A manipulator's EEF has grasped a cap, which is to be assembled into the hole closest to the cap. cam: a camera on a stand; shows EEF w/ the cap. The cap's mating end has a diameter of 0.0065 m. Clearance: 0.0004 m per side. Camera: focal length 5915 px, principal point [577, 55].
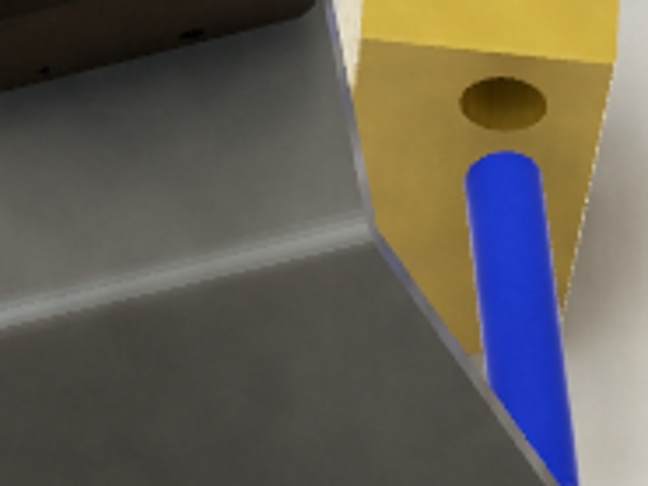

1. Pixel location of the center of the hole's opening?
[503, 104]
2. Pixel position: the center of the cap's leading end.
[502, 174]
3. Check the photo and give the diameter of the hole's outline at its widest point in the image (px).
88
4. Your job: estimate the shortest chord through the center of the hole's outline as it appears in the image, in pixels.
54
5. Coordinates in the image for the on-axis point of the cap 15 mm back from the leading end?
[519, 315]
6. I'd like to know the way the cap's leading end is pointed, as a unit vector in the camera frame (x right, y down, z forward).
[-0.10, -0.76, 0.64]
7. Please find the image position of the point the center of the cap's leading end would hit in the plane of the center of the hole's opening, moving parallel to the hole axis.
[505, 116]
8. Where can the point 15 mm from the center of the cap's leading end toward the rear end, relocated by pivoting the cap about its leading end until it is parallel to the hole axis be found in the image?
[494, 318]
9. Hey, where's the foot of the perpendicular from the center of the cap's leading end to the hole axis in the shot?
[500, 162]
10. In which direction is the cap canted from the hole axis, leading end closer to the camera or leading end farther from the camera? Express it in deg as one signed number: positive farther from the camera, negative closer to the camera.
2.1
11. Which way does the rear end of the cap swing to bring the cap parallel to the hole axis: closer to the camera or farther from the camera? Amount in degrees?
2.1° farther
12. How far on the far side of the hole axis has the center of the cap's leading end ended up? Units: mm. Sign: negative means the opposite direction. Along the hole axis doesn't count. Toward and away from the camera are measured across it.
1.6
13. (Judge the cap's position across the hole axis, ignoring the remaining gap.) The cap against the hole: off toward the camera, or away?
away
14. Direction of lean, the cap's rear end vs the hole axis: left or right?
Right
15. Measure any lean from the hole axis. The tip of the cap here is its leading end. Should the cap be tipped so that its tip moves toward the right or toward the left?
Its tip should move toward the right.
